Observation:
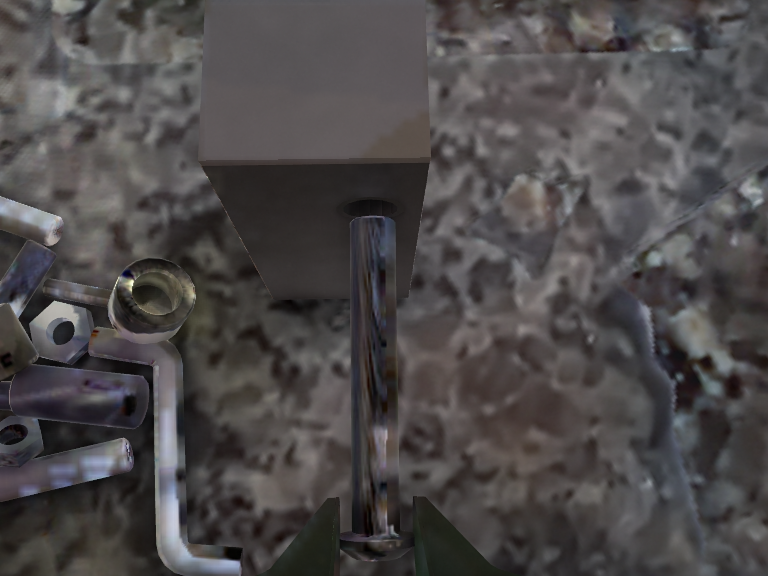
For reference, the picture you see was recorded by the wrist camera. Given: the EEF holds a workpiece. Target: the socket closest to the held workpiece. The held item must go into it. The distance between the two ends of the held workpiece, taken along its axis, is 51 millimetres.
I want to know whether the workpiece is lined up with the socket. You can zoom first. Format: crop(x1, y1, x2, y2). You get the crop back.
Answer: crop(220, 150, 510, 440)
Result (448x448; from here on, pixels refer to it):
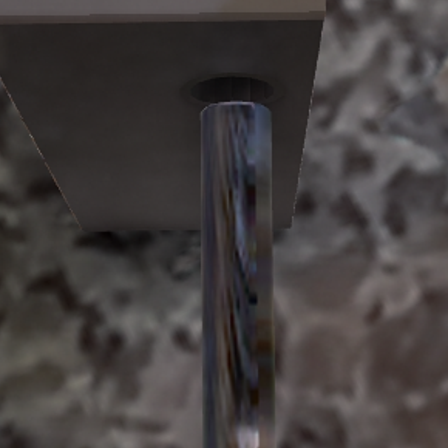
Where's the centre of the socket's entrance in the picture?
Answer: [232, 91]
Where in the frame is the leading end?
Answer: [235, 108]
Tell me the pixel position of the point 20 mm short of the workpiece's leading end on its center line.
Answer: [237, 308]
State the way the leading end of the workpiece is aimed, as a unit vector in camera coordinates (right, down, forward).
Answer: [-0.01, -0.99, 0.15]
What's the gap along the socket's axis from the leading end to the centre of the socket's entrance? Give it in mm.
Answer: 0.9 mm
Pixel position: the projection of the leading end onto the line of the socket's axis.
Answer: [232, 100]
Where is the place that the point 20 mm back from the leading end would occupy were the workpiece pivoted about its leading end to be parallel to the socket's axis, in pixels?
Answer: [238, 305]
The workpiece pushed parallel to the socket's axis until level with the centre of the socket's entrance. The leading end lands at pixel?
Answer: [235, 99]
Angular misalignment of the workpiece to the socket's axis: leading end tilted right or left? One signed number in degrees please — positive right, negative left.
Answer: 0
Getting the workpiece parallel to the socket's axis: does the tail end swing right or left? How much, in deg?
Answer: 0 degrees
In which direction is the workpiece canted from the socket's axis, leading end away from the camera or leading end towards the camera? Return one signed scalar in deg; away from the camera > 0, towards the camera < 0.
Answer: -6
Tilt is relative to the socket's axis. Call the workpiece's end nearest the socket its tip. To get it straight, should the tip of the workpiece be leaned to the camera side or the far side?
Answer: Lean it 6° to the far side.
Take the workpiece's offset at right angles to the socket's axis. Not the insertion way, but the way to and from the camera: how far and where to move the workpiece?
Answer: 2.3 mm closer to the camera
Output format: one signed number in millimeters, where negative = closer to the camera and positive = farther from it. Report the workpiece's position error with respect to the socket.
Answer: 2.3
